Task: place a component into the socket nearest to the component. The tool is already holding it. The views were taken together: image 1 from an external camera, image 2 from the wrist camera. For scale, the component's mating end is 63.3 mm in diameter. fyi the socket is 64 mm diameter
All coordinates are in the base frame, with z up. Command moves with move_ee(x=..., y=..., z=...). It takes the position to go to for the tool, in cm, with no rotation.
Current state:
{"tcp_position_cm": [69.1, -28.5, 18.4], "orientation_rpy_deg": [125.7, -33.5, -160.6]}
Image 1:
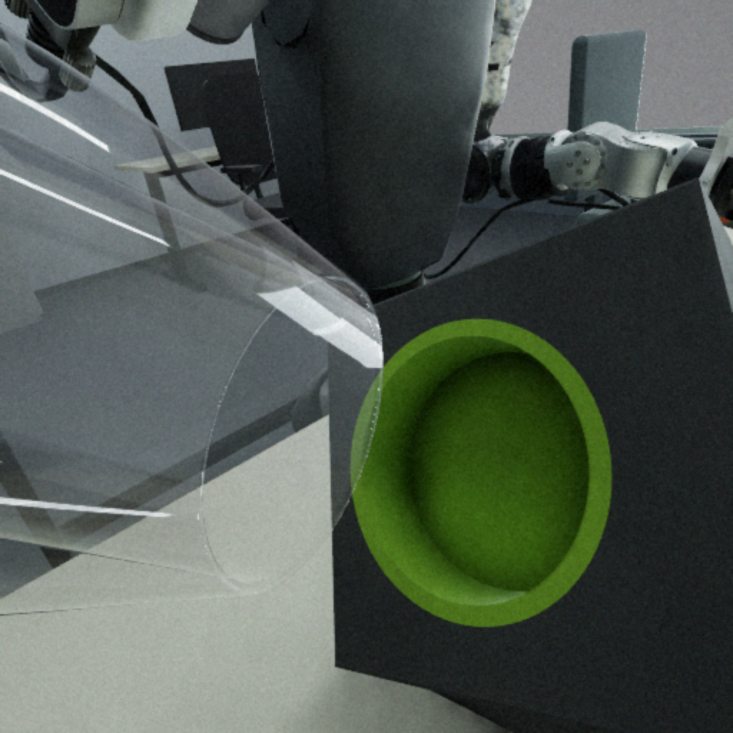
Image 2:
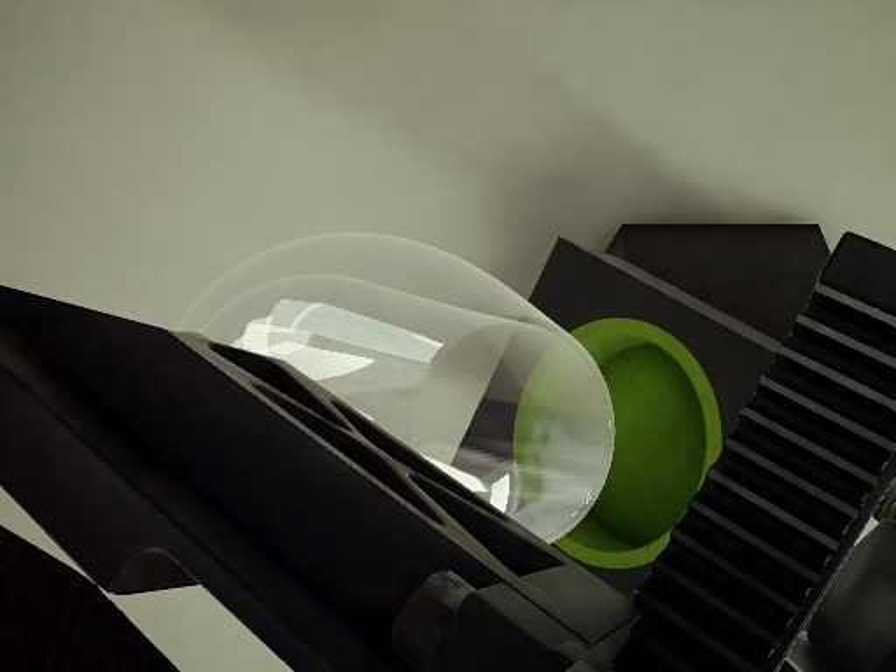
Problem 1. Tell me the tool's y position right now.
-28.5 cm
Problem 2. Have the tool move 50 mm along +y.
move_ee(x=69.1, y=-23.5, z=18.4)
